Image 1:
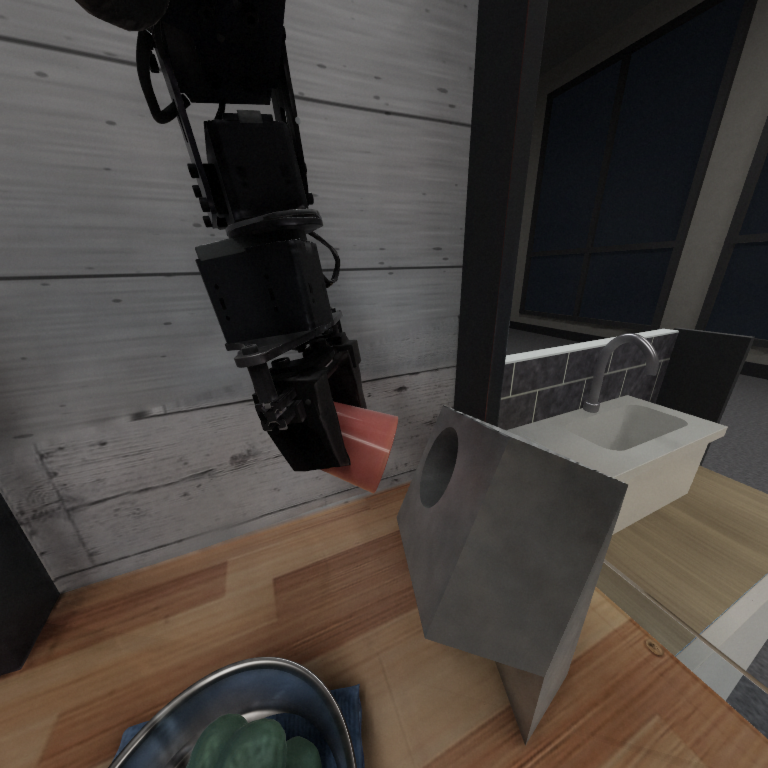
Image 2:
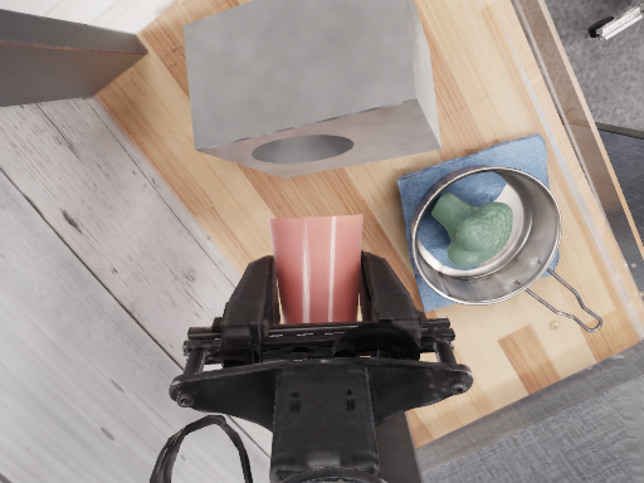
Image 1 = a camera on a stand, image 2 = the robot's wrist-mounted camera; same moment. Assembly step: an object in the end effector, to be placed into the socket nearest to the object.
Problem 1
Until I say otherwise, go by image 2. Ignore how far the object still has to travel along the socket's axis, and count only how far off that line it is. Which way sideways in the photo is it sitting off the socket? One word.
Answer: right
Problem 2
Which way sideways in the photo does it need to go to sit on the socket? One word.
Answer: left
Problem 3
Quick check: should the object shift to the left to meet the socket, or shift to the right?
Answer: It should shift to the left.
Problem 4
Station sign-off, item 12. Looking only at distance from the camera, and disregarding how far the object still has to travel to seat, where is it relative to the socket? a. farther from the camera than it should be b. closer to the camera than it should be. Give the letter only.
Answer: a
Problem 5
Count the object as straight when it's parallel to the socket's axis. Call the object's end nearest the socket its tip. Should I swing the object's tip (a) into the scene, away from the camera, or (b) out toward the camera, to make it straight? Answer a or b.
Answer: a
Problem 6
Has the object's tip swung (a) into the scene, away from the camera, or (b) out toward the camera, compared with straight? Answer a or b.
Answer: b
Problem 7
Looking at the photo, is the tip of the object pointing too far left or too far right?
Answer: It's pointing too far right.
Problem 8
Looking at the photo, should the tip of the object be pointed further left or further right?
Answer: It should be pointed further left.
